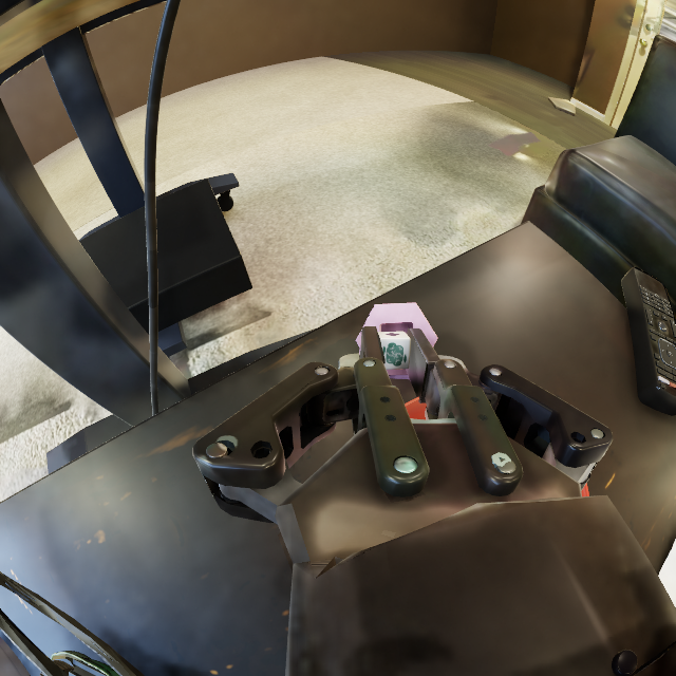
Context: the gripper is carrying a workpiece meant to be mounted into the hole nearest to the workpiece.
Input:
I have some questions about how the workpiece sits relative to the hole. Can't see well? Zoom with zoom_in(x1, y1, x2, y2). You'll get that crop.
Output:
zoom_in(350, 310, 460, 420)
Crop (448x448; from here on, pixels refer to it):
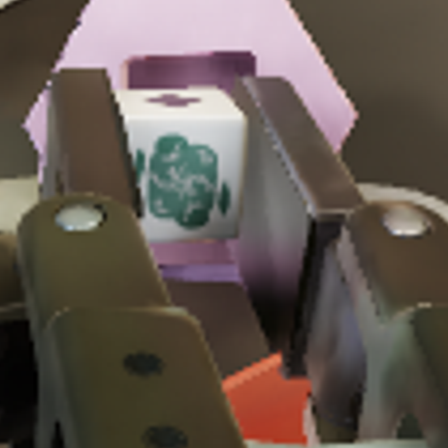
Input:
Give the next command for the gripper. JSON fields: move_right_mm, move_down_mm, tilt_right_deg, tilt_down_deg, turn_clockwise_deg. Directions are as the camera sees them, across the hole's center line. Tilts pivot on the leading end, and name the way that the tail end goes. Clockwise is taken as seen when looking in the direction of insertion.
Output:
{"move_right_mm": 3.7, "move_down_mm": -3.3, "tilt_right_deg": -12, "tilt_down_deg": -12, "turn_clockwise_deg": -4}
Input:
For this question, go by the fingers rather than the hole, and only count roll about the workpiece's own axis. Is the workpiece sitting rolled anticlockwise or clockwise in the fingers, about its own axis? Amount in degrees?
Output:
anticlockwise, 2°
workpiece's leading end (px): (160, 147)
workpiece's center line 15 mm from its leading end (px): (178, 180)
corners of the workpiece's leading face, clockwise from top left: (101, 86), (222, 86), (216, 206), (97, 207)
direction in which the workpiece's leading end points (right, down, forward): [0.00, -0.24, 0.97]
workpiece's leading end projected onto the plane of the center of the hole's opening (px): (162, 145)
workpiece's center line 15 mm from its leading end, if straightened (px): (152, 153)
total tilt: 18°
